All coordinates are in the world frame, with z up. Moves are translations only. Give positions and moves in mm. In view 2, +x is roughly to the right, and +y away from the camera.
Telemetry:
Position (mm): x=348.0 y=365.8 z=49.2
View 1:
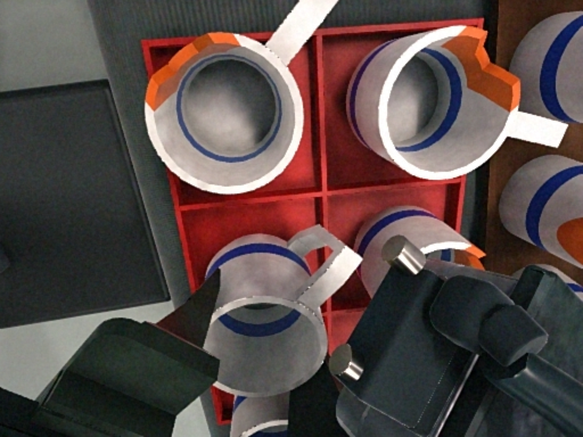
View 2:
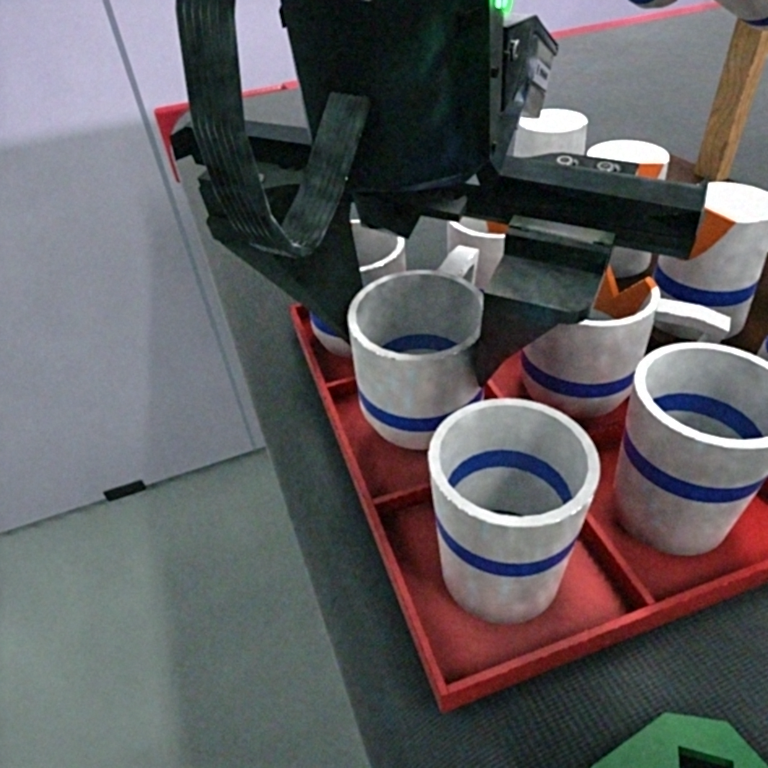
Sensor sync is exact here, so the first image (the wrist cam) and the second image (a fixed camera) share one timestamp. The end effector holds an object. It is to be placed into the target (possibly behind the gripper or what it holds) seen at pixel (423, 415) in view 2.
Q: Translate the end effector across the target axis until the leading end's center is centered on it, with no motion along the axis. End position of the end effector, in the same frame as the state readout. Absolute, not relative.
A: x=348.6 y=366.7 z=49.2
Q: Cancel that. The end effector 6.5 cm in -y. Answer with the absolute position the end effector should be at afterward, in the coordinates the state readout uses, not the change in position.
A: x=348.0 y=300.8 z=49.2
